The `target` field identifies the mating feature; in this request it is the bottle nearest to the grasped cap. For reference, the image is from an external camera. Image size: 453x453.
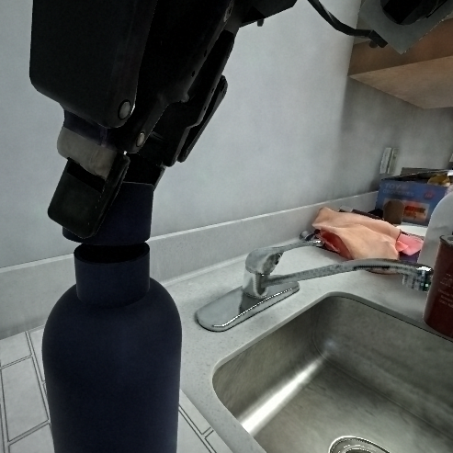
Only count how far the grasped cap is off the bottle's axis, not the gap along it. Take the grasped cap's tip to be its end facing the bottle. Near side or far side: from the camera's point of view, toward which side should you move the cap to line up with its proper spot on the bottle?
Near side
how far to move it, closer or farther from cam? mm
closer, 4.2 mm
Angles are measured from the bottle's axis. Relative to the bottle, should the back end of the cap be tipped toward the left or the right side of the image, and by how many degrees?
Toward the left side, 5.3 degrees
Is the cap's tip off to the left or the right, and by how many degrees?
The left, 5.3°
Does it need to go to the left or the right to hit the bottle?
right
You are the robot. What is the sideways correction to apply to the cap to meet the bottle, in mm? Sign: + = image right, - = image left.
+2.1 mm
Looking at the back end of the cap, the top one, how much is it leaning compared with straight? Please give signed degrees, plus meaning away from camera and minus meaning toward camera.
+6.5°
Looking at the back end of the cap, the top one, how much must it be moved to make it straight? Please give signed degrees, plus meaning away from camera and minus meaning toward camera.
-6.5°
